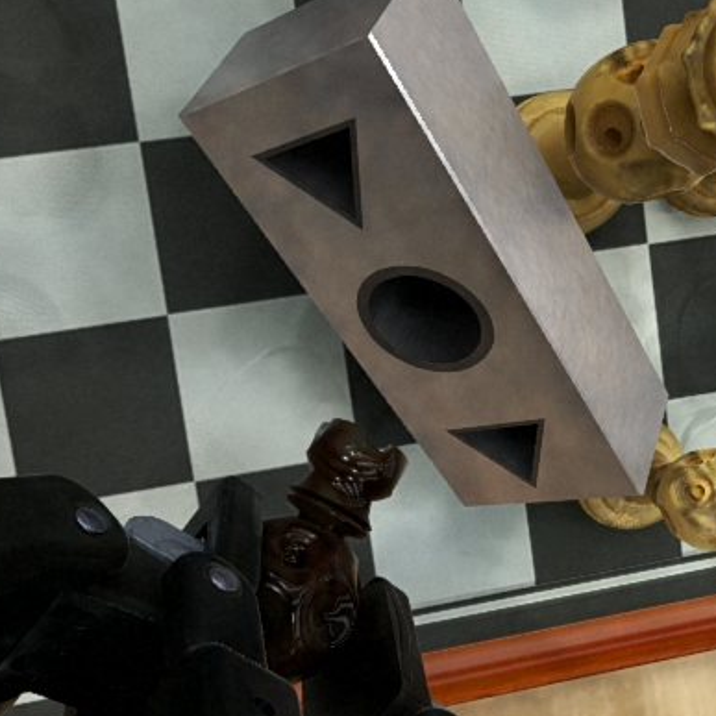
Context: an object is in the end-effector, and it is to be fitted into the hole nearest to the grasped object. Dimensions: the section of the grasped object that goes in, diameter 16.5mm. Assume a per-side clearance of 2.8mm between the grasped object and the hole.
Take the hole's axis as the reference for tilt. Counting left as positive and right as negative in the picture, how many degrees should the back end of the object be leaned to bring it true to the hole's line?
-1.8°

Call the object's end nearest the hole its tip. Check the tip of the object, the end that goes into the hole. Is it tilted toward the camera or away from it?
Toward the camera

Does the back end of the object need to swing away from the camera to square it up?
No

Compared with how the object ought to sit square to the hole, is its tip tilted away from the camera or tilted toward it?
Toward it
